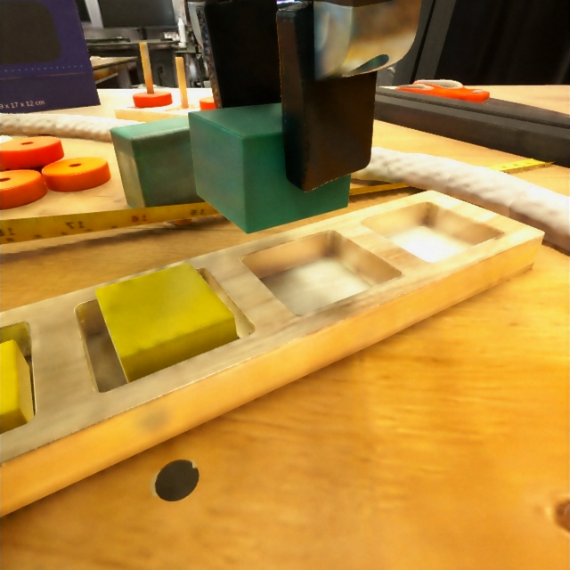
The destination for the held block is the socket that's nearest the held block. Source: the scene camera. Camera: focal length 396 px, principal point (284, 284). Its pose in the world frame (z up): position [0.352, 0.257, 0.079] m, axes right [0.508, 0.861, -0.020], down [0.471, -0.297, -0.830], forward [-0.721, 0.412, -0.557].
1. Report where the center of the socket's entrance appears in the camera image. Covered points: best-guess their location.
(317, 265)

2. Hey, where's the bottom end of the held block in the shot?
(270, 201)

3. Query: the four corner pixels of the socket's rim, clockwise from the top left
(236, 256), (332, 228), (405, 274), (296, 317)

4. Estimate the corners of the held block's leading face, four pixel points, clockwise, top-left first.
(195, 195), (287, 176), (349, 208), (246, 235)

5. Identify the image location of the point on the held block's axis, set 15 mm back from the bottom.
(270, 150)

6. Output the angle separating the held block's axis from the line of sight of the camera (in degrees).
68

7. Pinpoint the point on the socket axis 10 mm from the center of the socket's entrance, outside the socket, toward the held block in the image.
(318, 237)

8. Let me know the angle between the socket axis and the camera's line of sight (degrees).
59

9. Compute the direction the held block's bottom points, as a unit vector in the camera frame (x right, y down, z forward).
[-0.02, 0.83, 0.56]

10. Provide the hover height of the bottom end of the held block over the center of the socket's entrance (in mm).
21

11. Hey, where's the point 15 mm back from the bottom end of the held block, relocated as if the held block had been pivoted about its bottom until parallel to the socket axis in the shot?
(268, 150)

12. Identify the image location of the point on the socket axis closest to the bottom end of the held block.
(319, 204)

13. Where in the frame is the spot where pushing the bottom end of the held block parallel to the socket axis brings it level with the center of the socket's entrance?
(273, 260)

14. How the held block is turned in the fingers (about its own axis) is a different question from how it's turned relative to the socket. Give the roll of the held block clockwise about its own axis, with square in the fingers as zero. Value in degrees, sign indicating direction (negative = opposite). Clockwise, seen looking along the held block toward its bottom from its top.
-1

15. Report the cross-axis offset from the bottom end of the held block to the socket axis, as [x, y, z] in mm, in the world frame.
[10.1, 10.6, 0.0]

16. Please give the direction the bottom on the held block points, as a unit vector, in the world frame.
[-0.02, -0.03, -1.00]

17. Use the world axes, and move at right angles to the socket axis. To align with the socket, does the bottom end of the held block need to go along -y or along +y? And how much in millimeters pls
11 mm +y

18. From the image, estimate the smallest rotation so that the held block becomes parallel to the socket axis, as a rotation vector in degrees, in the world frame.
[2, -1, 0]

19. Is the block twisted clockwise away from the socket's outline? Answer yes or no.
No

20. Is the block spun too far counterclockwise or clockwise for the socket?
Counterclockwise

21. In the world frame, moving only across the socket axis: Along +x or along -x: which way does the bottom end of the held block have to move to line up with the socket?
+x

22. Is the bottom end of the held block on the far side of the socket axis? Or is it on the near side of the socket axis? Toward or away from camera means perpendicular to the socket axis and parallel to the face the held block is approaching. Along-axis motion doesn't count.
far side

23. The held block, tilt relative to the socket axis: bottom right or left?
left
